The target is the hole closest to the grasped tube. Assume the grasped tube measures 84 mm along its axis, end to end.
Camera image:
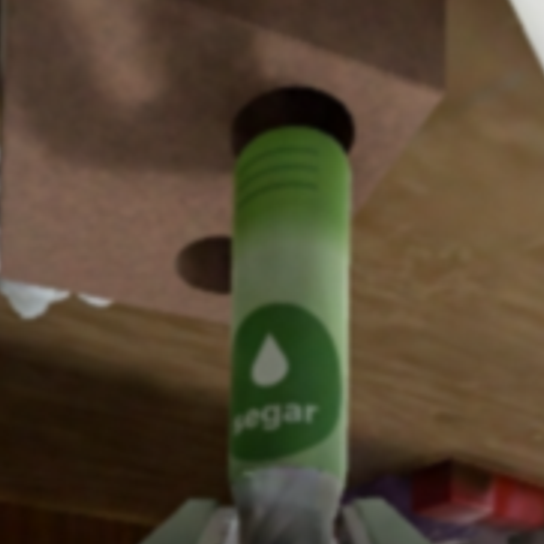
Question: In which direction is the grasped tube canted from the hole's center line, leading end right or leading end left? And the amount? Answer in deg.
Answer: 0 deg

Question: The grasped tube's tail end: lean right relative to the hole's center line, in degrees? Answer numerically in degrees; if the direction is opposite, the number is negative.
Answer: 0

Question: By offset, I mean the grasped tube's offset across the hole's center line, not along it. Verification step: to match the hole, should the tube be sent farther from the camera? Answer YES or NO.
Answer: YES

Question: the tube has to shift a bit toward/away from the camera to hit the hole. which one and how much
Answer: away, 3 mm

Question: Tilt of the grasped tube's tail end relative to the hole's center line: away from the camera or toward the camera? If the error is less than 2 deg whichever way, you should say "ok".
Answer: ok

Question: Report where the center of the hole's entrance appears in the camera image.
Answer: [291, 138]

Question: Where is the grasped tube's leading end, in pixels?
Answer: [291, 167]

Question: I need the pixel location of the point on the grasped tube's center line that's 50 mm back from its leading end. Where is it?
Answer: [292, 469]

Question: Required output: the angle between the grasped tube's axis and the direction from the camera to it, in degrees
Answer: 53 deg

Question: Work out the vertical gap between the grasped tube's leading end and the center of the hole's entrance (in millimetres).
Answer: 7 mm

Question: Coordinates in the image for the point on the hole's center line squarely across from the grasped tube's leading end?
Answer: [291, 180]

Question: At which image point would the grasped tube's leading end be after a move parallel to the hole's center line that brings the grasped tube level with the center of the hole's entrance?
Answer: [291, 125]

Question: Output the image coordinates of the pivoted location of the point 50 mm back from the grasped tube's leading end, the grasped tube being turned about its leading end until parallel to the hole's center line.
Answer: [291, 470]
